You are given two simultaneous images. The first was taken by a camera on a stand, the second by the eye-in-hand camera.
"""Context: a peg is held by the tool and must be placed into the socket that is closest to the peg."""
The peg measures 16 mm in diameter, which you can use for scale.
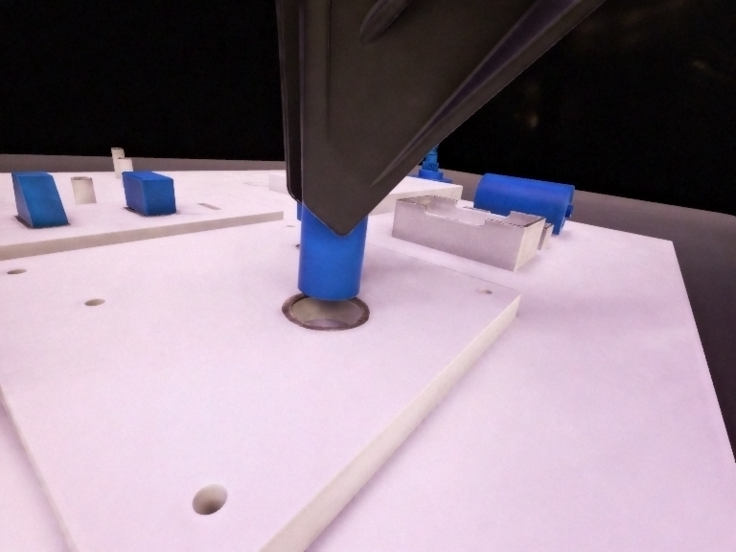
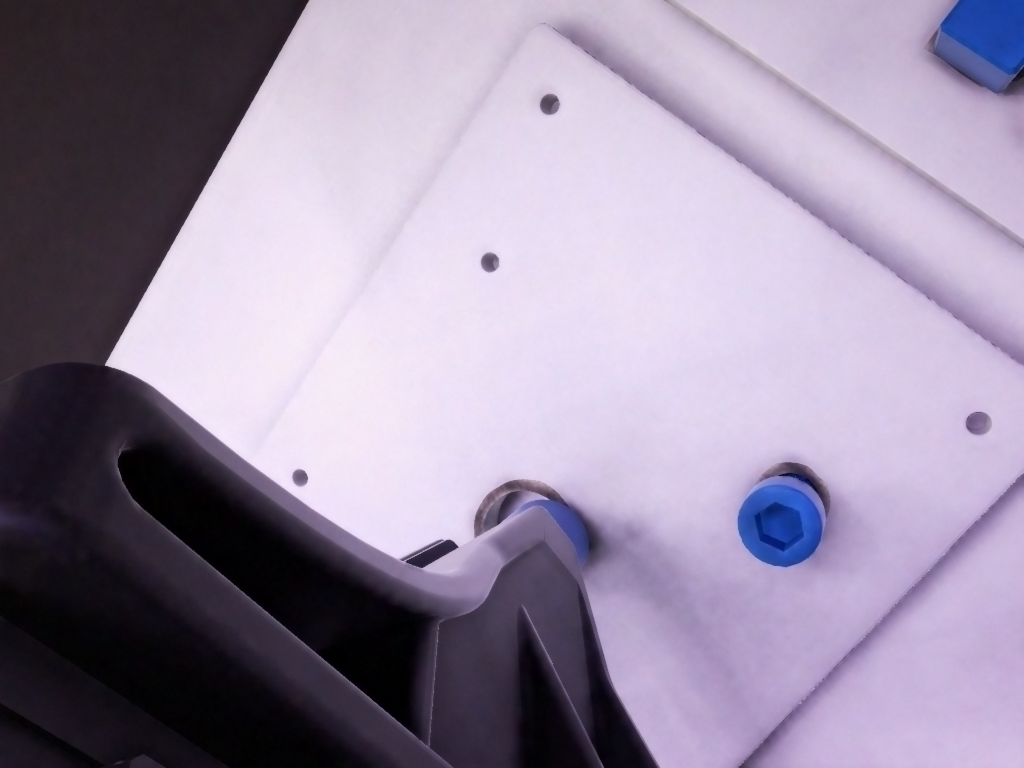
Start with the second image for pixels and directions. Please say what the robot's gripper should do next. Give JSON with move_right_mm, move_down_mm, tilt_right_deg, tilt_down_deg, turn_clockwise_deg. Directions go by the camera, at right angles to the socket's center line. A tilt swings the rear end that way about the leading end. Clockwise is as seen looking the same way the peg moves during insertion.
{"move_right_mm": -5.2, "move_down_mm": 0.4, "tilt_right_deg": -3, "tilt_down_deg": -1, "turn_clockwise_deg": 0}
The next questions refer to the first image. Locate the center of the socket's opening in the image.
[327, 308]
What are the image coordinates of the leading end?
[328, 289]
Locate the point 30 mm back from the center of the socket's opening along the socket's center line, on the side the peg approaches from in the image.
[334, 185]
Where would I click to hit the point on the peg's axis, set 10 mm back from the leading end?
[332, 252]
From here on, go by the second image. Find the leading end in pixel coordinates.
[546, 541]
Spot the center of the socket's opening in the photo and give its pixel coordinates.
[525, 536]
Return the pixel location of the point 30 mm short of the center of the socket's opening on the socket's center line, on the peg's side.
[461, 583]
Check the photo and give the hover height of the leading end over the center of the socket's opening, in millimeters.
2.9 mm
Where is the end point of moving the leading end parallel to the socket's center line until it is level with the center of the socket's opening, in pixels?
[551, 537]
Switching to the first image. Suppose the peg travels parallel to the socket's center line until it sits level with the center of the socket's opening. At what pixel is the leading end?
[328, 299]
